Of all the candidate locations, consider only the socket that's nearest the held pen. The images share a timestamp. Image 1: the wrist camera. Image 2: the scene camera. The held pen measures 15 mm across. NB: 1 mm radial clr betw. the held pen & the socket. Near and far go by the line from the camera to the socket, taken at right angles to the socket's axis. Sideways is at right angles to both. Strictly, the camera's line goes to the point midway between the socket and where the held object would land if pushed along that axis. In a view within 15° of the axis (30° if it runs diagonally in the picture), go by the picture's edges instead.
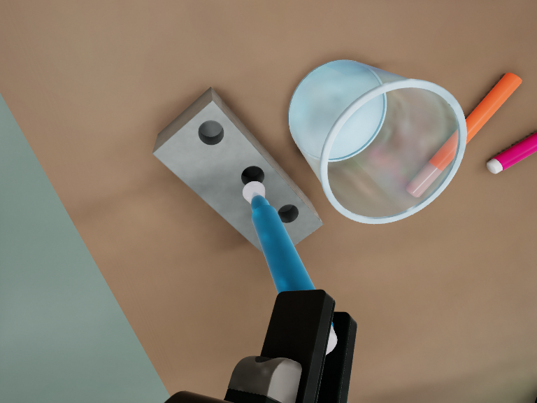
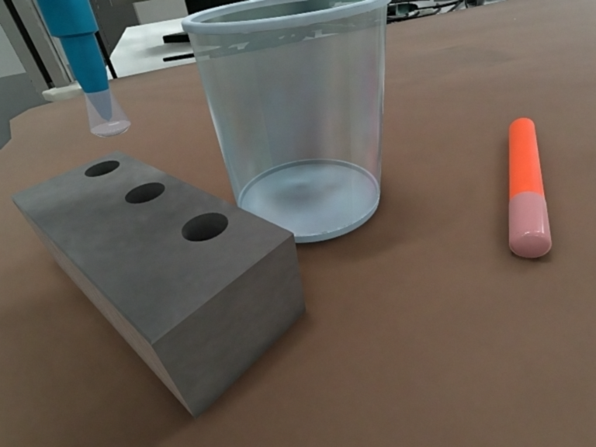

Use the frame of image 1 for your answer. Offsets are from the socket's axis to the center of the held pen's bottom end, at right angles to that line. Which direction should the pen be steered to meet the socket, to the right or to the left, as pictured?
It should be steered to the right.

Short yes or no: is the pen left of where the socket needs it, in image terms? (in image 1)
Yes

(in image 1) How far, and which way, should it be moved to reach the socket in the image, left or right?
2 mm right

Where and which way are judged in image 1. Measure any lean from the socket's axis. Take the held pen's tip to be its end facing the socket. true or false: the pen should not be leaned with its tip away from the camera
true

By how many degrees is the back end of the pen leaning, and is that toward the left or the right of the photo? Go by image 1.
3°, toward the right.

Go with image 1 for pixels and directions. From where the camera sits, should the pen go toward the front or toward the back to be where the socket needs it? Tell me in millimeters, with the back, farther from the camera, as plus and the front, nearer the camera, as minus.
+4 mm

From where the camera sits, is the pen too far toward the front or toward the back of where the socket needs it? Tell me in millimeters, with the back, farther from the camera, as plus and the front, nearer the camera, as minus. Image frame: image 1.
-4 mm

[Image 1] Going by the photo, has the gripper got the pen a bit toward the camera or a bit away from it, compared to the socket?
A bit toward the camera, 4 mm.
